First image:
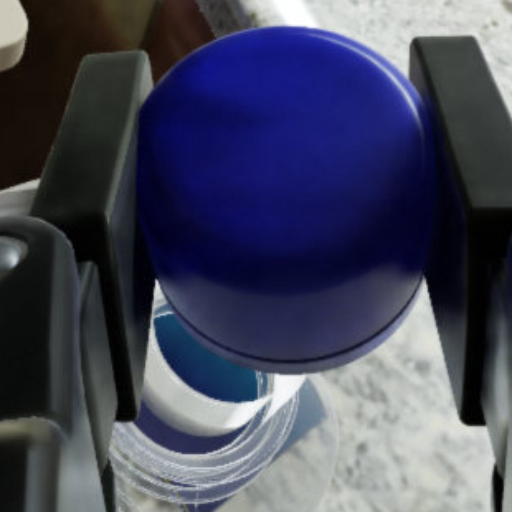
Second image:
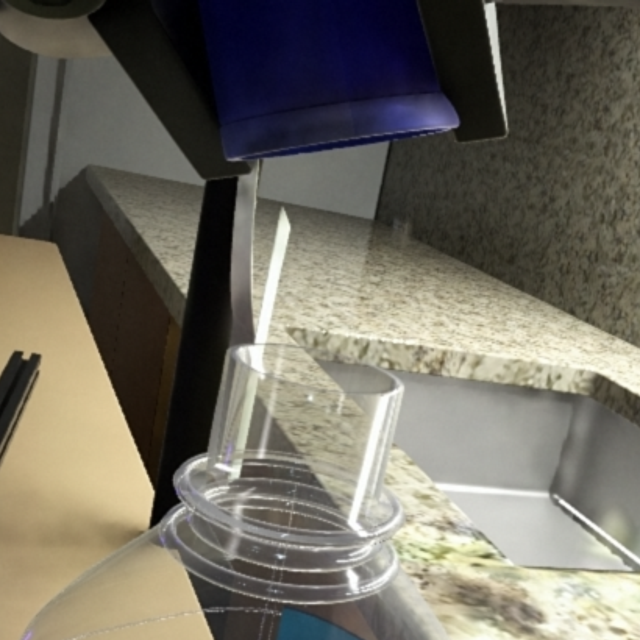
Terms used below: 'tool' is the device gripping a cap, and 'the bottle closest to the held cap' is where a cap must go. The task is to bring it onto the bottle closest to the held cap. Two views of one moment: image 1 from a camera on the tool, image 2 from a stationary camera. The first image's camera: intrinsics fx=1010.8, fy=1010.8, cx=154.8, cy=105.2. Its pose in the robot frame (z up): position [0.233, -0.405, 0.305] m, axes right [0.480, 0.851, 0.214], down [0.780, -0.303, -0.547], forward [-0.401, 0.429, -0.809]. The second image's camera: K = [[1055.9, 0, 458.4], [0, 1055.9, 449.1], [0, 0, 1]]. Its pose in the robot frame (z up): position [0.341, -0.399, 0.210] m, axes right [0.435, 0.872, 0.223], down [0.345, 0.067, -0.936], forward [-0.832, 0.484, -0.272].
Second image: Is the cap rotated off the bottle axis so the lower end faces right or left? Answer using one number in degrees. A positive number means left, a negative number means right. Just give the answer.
-21
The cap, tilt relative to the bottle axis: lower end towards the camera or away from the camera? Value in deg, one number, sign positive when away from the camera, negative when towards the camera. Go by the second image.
-3
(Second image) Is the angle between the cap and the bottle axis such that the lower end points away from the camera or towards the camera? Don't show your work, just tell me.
Towards
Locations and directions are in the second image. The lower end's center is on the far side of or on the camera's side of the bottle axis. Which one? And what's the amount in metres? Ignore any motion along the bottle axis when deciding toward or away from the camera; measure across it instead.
Camera's side, 0.0020 m
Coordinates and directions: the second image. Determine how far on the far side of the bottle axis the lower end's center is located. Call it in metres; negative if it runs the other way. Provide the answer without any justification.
-0.0020
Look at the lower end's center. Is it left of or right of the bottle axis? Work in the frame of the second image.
Left
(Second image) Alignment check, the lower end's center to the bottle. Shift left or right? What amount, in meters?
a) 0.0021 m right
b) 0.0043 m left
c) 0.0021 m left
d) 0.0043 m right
a
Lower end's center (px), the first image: [288, 244]
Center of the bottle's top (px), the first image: [228, 326]
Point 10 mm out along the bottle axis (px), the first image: [249, 297]
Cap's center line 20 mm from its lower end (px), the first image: [279, 153]
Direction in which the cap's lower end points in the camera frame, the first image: [0.15, 0.56, 0.82]
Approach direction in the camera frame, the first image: [-0.21, 0.55, 0.81]
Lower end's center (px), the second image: [343, 144]
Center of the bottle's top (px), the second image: [316, 368]
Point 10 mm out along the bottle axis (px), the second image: [330, 299]
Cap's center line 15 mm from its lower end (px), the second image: [323, 22]
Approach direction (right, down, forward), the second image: [-0.22, 0.94, 0.27]
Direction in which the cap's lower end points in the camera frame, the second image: [0.14, 0.96, 0.26]
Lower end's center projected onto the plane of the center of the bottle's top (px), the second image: [301, 368]
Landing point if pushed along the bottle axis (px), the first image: [217, 340]
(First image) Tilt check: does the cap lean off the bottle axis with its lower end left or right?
Right
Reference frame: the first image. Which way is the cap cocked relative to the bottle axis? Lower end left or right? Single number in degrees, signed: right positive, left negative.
21
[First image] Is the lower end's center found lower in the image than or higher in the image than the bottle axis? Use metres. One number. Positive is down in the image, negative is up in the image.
0.0023
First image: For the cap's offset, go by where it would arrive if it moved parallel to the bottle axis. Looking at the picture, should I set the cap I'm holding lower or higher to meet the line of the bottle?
higher
